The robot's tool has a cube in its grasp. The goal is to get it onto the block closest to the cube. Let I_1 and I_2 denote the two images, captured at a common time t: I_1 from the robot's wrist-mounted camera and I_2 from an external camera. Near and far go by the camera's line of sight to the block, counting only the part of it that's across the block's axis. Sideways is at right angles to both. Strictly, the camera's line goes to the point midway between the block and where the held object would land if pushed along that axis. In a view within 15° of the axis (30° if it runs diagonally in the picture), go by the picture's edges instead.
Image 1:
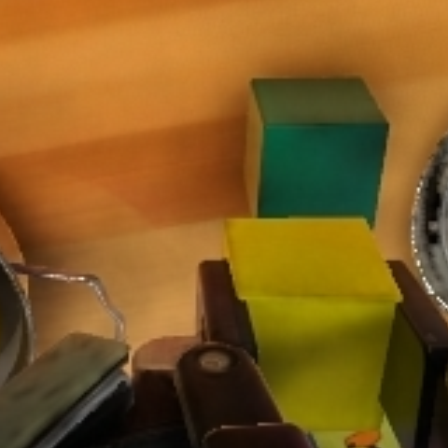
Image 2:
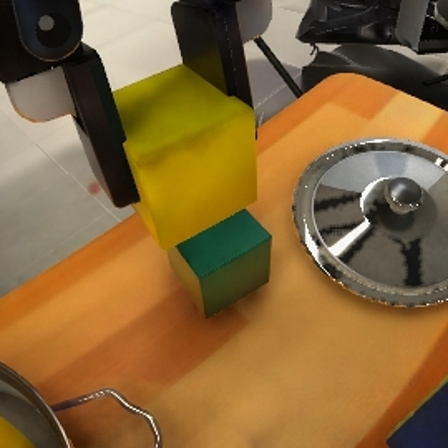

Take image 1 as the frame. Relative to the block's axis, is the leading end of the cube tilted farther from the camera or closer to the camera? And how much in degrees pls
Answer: Farther, 1°
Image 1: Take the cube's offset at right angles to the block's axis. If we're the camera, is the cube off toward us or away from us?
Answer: away from us
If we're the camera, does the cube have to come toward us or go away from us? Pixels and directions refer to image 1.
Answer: toward us
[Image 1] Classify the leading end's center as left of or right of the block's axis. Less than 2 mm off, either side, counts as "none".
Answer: Left
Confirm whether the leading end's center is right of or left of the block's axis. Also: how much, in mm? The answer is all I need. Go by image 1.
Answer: Left, 13 mm
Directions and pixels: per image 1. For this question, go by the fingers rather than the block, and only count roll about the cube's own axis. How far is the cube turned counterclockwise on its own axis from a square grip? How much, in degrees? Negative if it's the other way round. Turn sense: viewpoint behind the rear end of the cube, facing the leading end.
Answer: 1
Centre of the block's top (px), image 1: (320,181)
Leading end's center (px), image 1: (289,281)
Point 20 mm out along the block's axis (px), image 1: (337,224)
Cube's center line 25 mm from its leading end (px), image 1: (309,356)
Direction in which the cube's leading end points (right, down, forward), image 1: [-0.01, -0.49, 0.87]
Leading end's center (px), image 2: (183,192)
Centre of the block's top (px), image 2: (213,228)
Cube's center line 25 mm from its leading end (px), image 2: (168,117)
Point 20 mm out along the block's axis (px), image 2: (209,188)
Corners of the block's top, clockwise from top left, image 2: (156,220), (225,185), (274,236), (199,279)
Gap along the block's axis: 32 mm
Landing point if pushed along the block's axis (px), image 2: (194,257)
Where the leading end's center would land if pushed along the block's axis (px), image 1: (269,206)
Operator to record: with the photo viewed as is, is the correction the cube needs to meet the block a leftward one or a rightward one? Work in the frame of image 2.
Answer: Rightward
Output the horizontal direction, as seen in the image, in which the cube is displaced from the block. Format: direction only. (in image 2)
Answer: left
